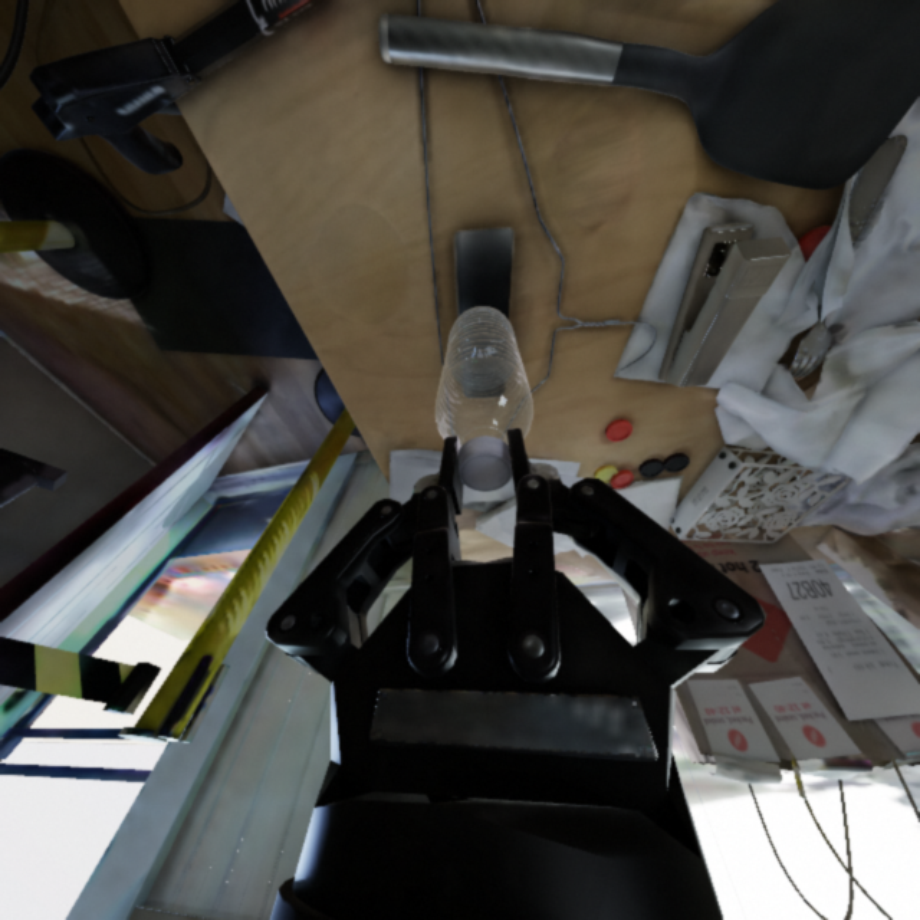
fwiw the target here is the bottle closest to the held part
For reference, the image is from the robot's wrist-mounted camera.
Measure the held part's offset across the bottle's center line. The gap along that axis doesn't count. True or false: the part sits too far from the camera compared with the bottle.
False
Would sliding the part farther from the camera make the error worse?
No
